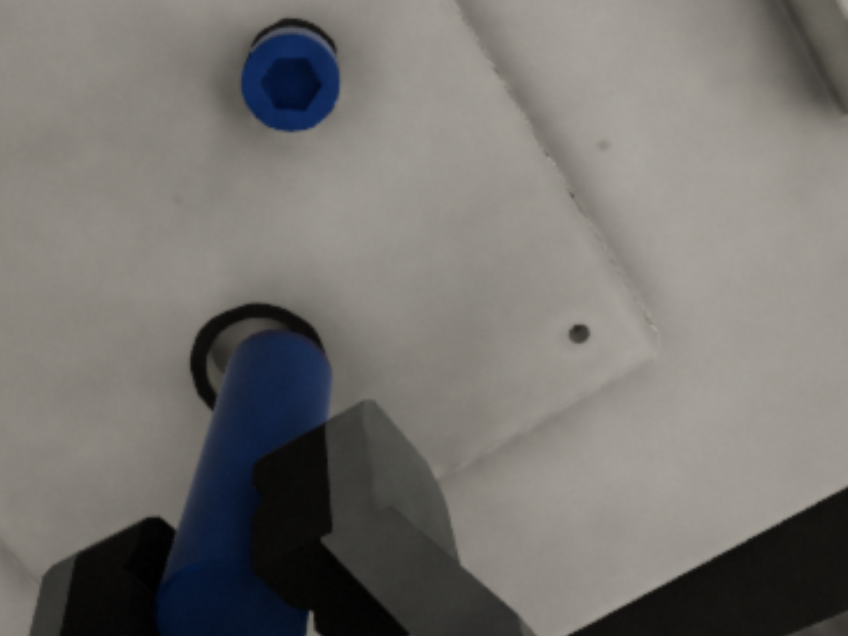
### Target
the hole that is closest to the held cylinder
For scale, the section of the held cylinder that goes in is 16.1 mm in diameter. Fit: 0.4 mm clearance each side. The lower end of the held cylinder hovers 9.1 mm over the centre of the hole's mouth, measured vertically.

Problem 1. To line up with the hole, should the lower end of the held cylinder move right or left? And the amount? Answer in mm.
3.2 mm left
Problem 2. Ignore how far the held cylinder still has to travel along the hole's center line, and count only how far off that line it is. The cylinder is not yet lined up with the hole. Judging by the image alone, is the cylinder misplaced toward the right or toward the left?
Toward the right
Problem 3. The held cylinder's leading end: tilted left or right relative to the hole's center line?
right
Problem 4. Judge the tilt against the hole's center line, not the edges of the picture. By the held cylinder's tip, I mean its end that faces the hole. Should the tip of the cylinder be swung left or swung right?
It should be swung left.
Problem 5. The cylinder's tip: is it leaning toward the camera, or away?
toward
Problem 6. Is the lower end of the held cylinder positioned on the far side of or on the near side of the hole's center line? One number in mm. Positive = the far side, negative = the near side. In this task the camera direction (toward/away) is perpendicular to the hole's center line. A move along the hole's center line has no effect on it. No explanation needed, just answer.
-3.4
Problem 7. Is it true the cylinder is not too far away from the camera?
Yes
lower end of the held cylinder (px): (279, 375)
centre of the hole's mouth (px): (259, 367)
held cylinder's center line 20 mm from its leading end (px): (263, 452)
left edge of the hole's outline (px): (205, 363)
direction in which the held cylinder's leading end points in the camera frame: [0.08, -0.34, 0.94]
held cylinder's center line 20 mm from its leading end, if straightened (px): (276, 443)
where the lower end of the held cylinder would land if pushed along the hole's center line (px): (281, 349)
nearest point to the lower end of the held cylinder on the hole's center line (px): (256, 393)
